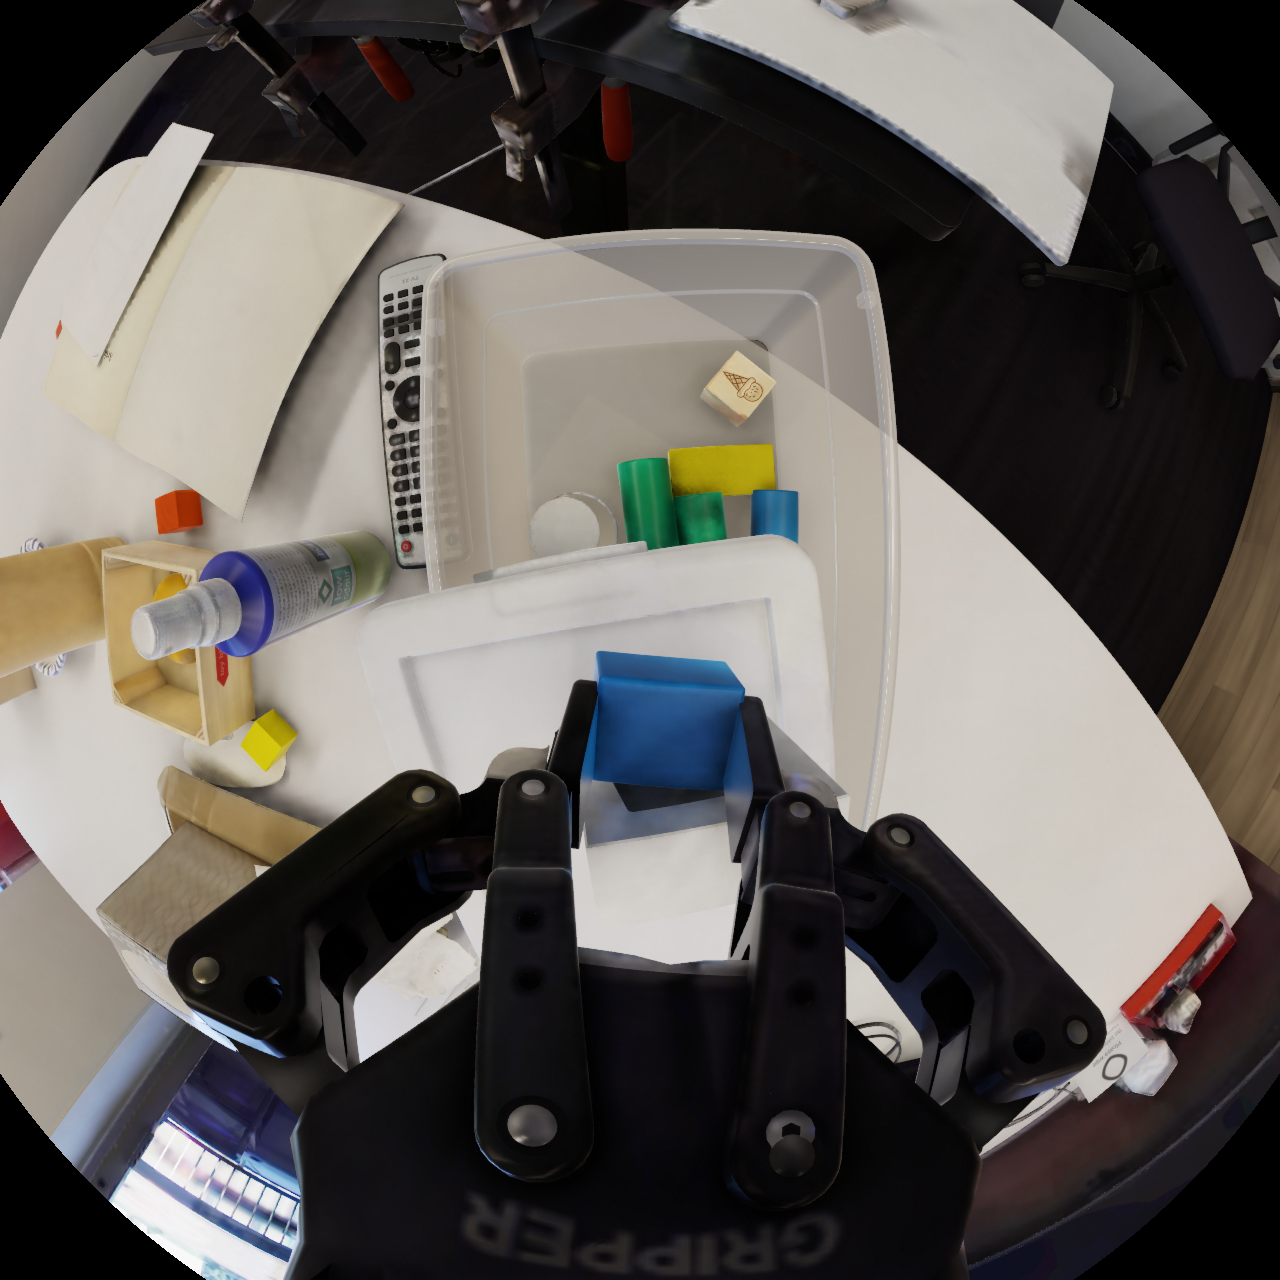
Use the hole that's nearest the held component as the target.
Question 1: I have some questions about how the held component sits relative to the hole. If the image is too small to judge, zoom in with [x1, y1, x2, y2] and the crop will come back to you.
[460, 550, 780, 870]
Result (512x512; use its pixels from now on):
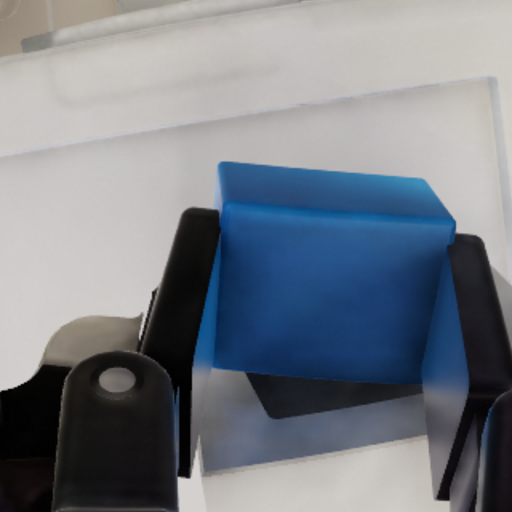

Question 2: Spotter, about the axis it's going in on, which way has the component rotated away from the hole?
Clockwise

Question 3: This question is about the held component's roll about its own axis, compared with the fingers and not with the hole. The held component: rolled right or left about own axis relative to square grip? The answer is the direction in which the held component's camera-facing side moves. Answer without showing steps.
right

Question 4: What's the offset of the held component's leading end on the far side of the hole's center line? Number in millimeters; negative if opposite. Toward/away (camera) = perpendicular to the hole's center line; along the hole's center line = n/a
0.6

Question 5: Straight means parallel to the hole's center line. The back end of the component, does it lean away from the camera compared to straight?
No

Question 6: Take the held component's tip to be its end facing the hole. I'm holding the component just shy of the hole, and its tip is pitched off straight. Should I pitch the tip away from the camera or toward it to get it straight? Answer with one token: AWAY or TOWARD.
TOWARD

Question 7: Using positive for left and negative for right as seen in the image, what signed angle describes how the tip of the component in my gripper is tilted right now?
11°

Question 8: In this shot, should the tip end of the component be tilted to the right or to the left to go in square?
It should be tilted to the right.

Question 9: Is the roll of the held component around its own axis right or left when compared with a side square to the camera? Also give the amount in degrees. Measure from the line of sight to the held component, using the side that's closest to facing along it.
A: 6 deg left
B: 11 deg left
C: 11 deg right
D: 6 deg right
D
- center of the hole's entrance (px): (360, 376)
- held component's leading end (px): (310, 352)
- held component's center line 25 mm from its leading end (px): (328, 216)
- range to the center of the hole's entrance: 14.5 cm
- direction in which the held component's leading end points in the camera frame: [-0.10, 0.94, 0.34]
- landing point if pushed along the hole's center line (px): (312, 377)
